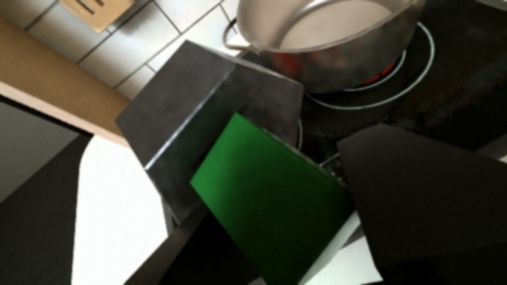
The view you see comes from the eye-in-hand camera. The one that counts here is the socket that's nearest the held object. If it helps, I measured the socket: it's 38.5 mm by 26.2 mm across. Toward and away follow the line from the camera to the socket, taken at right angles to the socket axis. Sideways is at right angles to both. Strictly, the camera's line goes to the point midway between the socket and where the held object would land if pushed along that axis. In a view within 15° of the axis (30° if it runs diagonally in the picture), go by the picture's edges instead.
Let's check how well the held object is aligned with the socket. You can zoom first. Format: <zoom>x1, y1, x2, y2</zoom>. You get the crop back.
<zoom>90, 0, 370, 280</zoom>
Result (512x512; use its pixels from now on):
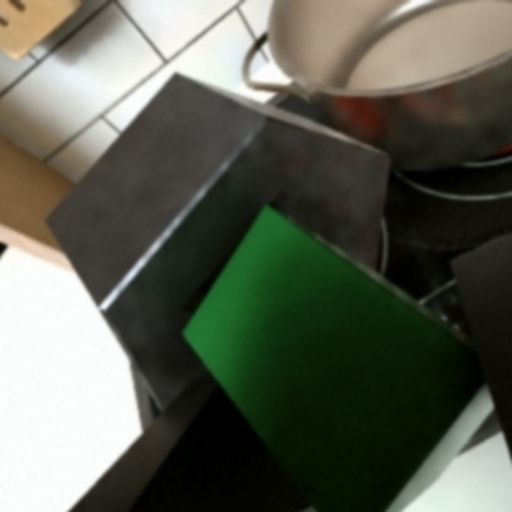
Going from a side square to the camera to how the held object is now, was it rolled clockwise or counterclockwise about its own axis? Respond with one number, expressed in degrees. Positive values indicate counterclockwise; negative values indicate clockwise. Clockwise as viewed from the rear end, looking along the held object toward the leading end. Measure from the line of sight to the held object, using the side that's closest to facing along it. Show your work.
Across its leading end, its midline runs from (252, 342) to (323, 238)
Square to the camera, that would run from (244, 339) to (329, 243)
So it's rolled about 13° counterclockwise
So: 13
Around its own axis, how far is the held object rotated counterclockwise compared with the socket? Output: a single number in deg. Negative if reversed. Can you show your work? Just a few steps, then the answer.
Across its leading end, its midline runs from (252, 342) to (323, 238)
Matched to the socket, that would run from (245, 340) to (328, 242)
So it's rolled about 11° counterclockwise
So: 11
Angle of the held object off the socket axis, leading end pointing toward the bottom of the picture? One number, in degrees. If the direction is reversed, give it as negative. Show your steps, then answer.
Leading end at (287, 291)
30 mm back along its center line: (407, 398)
If it were straight, that would be at (409, 396)
The difference has a component of 2.1 px toward the bottom of the picture
At about 6.47 px/mm, that's 2.1 / 6.47 = 0.3 mm
Its rear end leans asin(0.3 / 30) = 1° that way, so its leading end points toward the top of the picture
So: -1
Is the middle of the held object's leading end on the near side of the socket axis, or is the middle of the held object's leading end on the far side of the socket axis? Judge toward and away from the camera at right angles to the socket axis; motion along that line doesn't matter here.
near side
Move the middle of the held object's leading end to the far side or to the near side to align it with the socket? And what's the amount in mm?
1.9 mm to the far side
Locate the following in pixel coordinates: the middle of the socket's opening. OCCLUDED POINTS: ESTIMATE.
(283, 287)
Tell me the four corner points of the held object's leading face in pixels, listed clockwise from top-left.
(265, 202), (361, 262), (301, 348), (180, 333)
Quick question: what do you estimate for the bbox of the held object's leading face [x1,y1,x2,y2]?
[180, 202, 361, 348]
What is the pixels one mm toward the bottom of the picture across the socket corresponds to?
4.8
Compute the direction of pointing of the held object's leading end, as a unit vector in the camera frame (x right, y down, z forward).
[-0.64, -0.51, 0.58]
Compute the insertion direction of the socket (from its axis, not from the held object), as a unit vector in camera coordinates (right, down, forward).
[-0.65, -0.50, 0.57]
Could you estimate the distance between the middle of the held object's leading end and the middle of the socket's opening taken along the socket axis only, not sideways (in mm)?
2.5
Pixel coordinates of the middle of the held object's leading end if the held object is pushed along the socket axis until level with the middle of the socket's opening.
(279, 284)
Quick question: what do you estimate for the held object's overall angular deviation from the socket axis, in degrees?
1
